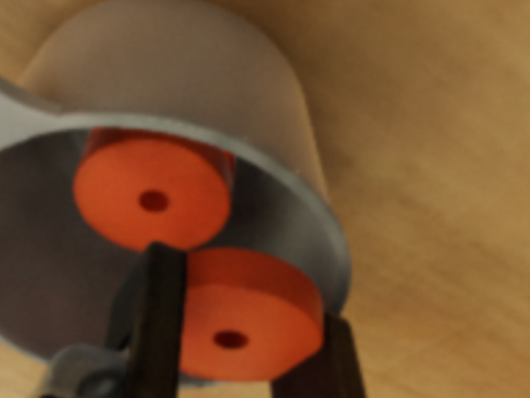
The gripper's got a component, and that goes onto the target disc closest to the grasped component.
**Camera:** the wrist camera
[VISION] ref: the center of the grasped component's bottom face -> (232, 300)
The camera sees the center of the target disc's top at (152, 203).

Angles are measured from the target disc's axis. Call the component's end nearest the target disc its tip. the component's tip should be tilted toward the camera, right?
no

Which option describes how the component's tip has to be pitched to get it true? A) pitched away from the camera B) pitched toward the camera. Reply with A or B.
A

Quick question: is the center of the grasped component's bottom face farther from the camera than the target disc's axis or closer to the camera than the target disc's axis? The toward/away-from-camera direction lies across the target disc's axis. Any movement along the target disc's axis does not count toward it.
farther

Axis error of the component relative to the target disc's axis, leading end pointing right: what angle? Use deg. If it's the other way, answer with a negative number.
2

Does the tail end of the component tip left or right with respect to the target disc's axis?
left
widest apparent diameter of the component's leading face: 177 px
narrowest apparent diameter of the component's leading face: 100 px
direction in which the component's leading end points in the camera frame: [0.10, -0.76, 0.64]
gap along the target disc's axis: 24.9 mm
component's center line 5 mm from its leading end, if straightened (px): (231, 319)
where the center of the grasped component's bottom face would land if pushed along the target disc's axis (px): (235, 217)
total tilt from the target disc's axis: 4°
